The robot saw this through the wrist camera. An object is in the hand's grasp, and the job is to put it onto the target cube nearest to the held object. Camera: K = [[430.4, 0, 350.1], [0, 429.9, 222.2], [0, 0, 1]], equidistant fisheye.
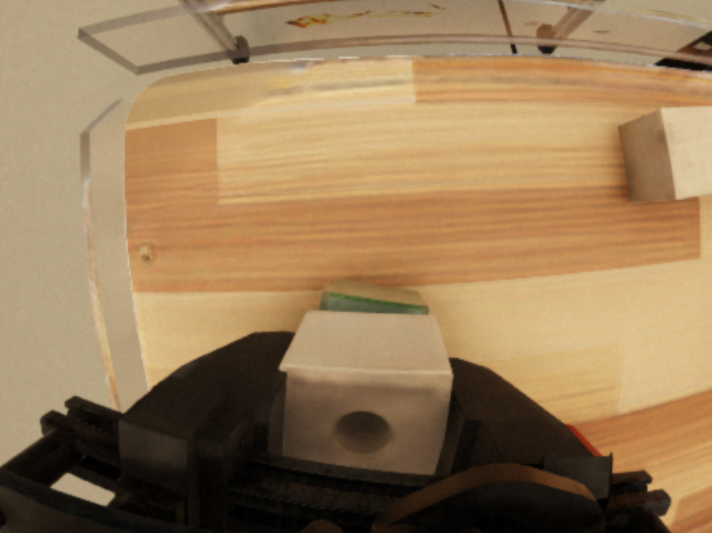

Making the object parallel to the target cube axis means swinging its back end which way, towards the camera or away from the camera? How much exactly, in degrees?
towards, 9°

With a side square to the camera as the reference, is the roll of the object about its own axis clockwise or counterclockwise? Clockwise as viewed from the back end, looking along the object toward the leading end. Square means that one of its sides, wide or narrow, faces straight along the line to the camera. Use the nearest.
counterclockwise

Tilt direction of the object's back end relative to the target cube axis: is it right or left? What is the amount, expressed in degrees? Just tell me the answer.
left, 1°

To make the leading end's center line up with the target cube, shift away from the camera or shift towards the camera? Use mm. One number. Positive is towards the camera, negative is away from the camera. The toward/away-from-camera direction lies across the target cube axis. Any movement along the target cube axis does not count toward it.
0.1

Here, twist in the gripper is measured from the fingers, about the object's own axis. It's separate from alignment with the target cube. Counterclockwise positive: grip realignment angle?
-6°

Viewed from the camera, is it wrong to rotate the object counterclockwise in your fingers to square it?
Yes

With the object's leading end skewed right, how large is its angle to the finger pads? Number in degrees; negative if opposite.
0

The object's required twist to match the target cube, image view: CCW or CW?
CW

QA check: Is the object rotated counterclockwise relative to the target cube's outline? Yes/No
Yes
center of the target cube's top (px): [367, 352]
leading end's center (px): [368, 366]
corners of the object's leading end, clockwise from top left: [306, 308], [436, 313], [425, 416], [308, 411]
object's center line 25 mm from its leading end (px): [363, 426]
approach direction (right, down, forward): [0.05, 0.00, 1.00]
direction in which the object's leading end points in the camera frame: [0.08, -0.16, 0.98]
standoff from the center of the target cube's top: 11.5 mm
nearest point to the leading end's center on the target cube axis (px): [366, 366]
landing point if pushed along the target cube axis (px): [369, 352]
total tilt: 9°
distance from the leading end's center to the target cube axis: 0.5 mm
